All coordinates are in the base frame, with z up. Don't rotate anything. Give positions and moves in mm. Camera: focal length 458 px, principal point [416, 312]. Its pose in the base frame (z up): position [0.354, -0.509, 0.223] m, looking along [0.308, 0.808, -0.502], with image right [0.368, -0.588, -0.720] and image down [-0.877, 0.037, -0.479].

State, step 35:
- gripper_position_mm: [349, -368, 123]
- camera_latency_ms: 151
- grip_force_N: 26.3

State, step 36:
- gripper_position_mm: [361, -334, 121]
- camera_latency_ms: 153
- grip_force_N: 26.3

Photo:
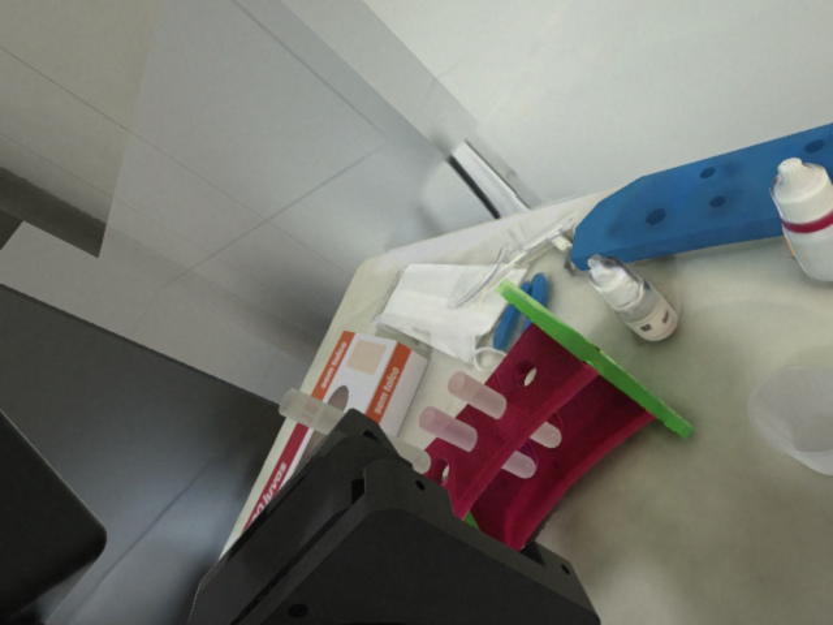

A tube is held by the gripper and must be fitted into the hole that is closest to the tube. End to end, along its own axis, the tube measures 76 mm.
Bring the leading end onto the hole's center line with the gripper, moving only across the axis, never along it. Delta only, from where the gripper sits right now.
[0, 3, 0]
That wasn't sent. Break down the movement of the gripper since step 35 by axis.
[12, 34, -2]
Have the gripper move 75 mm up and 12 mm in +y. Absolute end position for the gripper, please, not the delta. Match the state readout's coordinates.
[361, -322, 196]
